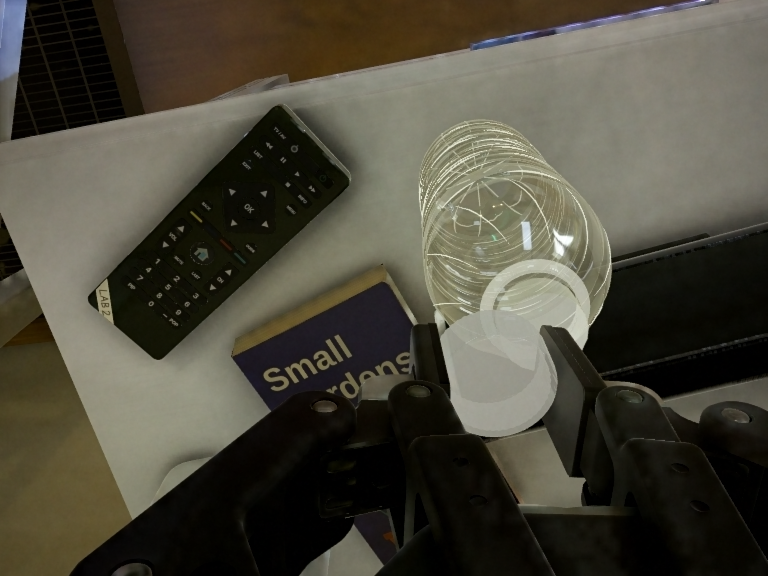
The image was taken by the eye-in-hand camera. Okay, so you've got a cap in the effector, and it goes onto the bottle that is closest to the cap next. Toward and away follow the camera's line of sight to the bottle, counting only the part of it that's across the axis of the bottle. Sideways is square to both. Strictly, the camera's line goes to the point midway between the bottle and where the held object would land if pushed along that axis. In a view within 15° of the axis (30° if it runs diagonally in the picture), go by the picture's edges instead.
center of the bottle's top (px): (544, 333)
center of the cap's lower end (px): (489, 360)
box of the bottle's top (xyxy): [500, 293, 588, 371]
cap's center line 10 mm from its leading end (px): (495, 381)
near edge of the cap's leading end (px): (472, 312)
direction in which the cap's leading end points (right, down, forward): [0.00, -0.40, 0.92]
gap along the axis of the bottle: 13.6 mm
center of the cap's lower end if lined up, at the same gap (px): (554, 357)
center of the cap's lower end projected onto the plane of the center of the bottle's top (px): (483, 336)
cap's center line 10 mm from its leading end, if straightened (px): (494, 381)

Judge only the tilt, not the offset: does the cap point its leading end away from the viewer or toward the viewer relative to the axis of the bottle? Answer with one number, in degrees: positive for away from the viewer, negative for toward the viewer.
-1

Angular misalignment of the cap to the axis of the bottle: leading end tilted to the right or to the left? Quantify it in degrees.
2° left

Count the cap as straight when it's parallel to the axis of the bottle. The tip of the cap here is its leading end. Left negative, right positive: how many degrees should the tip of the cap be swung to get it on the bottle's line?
2°
